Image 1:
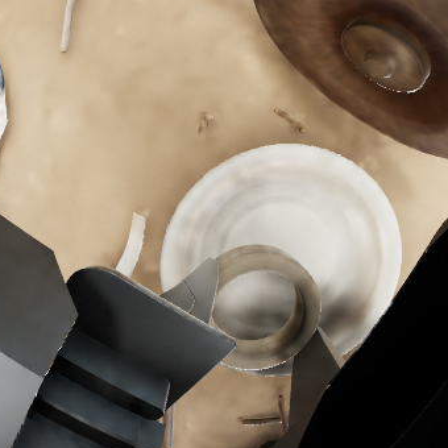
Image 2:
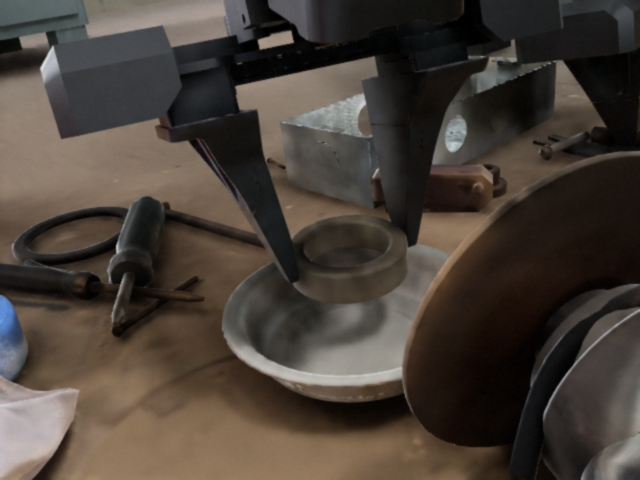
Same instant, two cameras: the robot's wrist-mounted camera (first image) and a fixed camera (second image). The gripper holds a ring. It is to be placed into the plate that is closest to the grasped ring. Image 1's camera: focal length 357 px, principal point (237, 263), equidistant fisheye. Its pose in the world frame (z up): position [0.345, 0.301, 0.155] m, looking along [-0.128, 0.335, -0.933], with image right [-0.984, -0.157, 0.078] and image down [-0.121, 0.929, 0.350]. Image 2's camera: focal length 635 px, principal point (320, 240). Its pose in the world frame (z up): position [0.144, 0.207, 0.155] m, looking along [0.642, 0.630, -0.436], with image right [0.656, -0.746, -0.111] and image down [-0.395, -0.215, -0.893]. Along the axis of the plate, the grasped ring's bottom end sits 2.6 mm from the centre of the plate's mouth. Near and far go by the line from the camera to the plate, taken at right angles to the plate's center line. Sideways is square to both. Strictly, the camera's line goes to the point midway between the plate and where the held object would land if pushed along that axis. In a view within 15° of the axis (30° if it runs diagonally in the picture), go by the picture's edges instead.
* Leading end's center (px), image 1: (253, 302)
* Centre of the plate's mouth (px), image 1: (289, 275)
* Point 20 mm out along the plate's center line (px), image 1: (300, 296)
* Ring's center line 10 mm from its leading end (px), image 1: (257, 312)
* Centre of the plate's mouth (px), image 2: (353, 298)
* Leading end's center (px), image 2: (349, 270)
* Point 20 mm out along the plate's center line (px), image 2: (349, 253)
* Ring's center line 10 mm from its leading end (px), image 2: (347, 250)
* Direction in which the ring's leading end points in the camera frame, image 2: [0.11, 0.86, 0.50]
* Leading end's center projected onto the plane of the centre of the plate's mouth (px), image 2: (349, 275)
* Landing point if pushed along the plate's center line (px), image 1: (252, 299)

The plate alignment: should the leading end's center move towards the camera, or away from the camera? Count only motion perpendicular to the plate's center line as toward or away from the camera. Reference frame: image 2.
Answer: Towards

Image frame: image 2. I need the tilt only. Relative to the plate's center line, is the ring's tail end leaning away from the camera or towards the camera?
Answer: Towards

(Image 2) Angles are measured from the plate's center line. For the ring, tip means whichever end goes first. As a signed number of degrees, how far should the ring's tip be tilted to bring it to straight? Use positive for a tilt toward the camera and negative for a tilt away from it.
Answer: +4°
